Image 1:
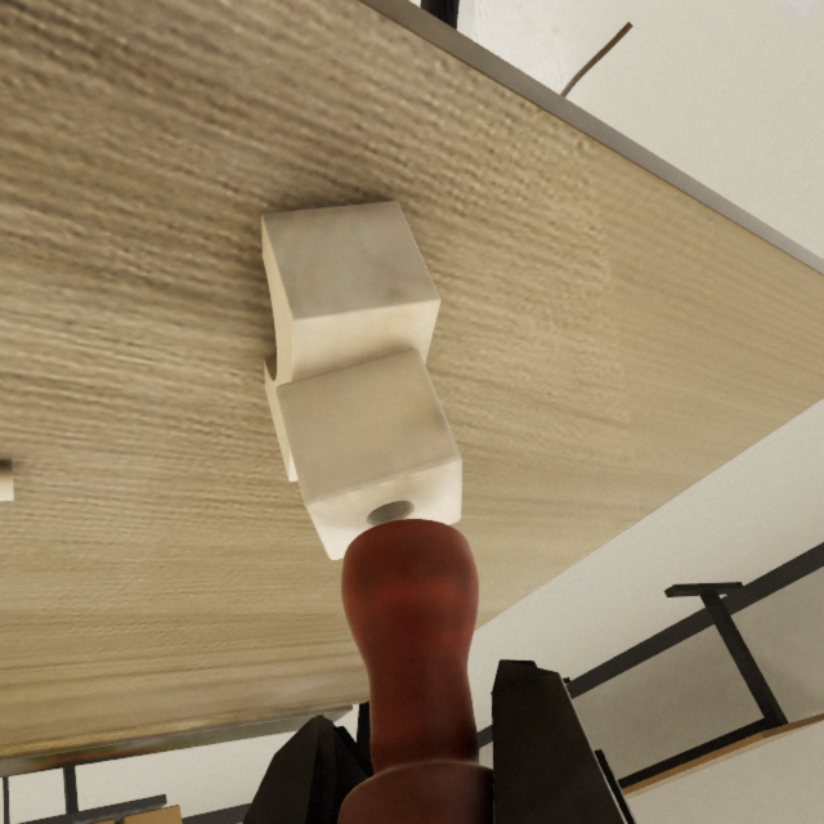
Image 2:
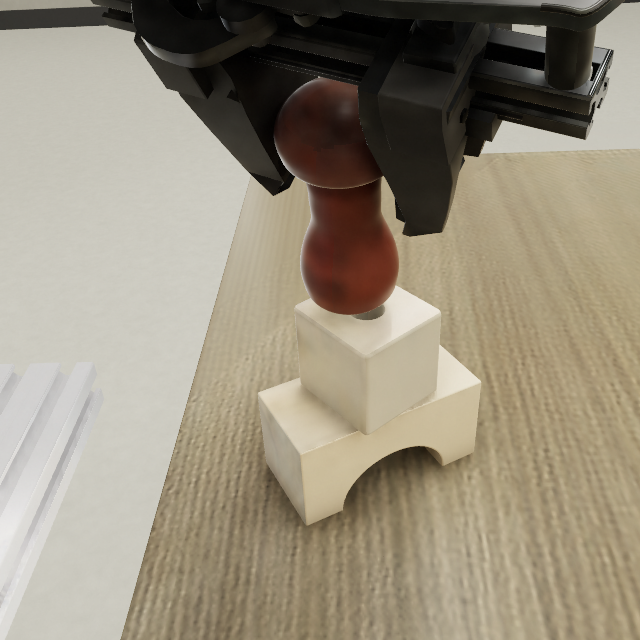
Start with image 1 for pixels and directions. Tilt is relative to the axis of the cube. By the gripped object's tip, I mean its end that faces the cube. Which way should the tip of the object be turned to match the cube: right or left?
Left
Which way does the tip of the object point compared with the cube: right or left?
Right
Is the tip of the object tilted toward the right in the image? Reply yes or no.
yes
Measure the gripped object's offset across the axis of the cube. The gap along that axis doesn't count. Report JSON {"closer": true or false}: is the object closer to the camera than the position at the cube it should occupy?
{"closer": true}
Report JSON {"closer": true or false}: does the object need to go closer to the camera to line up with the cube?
{"closer": false}
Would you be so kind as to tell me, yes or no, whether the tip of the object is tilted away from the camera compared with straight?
Yes
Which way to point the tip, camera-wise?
Toward the camera.
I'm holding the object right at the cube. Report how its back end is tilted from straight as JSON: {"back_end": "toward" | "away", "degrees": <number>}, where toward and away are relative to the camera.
{"back_end": "toward", "degrees": 13}
